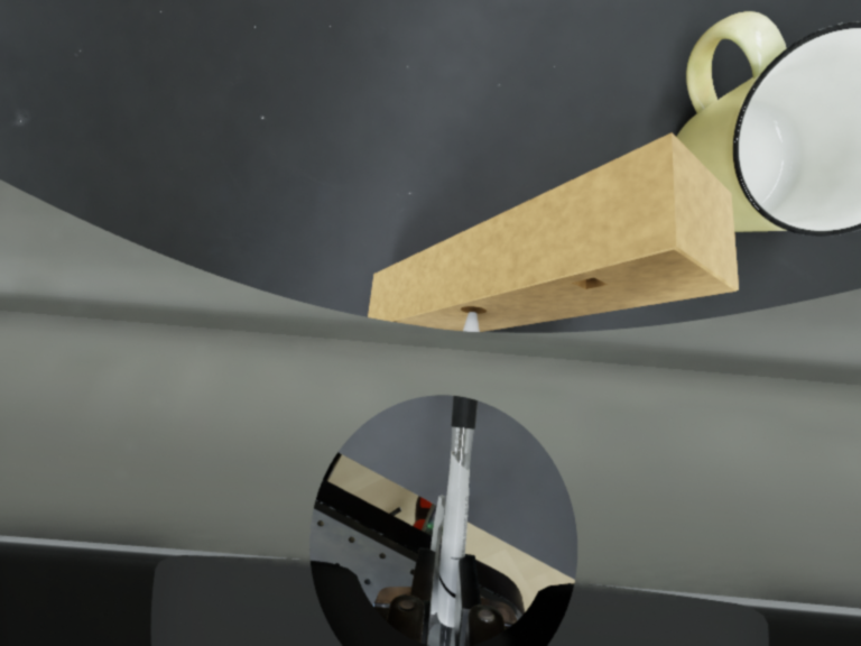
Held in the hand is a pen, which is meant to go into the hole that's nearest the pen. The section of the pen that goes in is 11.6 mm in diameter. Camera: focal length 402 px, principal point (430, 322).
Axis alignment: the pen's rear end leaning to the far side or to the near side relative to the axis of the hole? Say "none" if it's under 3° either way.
none

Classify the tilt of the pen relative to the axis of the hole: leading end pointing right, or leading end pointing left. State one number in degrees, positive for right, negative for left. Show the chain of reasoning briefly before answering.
Leading end at (472, 312)
50 mm back along its center line: (463, 420)
If it were straight, that would be at (464, 420)
The difference has a component of 0.4 px left
At about 2.25 px/mm, that's 0.4 / 2.25 = 0.2 mm
Its rear end leans asin(0.2 / 50) = 0° that way
Final answer: 0
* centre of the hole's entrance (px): (473, 310)
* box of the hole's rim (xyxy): [460, 306, 486, 313]
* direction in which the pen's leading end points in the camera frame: [0.10, -0.97, 0.21]

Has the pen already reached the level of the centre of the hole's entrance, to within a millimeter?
yes
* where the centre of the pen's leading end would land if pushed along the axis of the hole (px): (472, 312)
